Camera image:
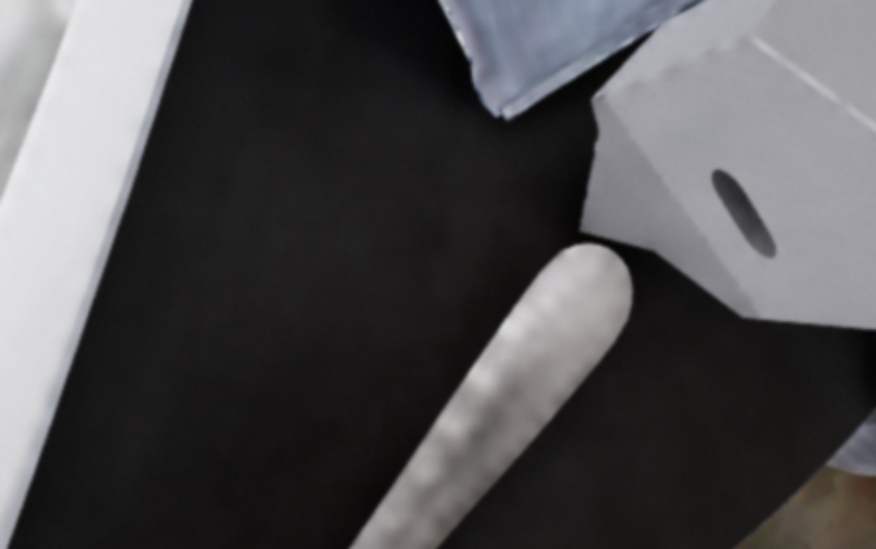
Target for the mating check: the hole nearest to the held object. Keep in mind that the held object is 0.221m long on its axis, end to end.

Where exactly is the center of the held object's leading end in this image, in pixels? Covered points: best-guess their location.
[618, 257]
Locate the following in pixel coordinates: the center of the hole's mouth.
[744, 215]
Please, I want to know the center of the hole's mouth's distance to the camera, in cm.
10.4 cm
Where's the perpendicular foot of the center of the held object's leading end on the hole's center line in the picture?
[703, 278]
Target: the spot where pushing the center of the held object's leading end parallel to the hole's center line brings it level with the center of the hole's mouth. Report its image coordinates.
[659, 202]
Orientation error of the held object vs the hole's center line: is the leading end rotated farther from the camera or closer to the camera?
closer
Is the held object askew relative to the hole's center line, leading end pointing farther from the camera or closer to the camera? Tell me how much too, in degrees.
7 degrees closer
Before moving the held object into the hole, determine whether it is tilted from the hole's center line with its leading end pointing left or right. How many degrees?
1 degree right
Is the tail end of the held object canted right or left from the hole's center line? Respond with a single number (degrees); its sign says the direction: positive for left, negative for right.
1
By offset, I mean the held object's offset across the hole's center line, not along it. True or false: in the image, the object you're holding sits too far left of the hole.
True
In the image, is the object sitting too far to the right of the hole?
No
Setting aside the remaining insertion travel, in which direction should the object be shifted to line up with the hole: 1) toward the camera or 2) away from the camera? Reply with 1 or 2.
1
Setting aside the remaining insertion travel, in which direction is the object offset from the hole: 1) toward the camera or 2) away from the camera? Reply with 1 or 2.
2
